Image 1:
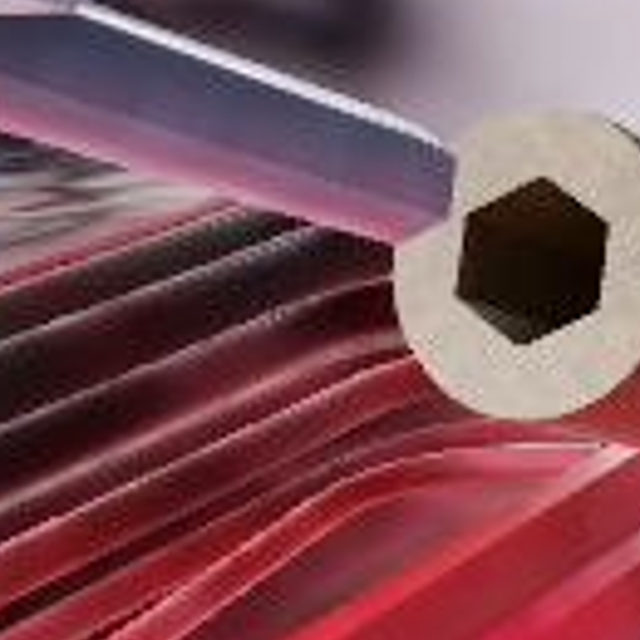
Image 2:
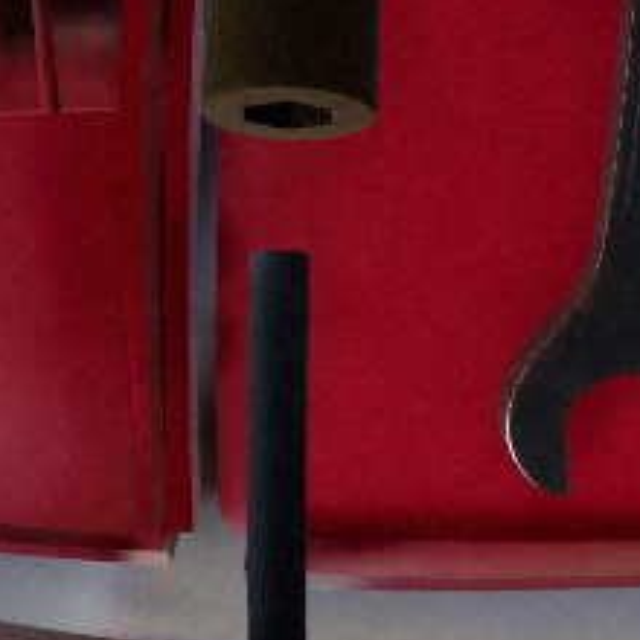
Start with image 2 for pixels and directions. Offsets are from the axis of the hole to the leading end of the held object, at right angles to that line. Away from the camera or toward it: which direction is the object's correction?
Away from the camera.
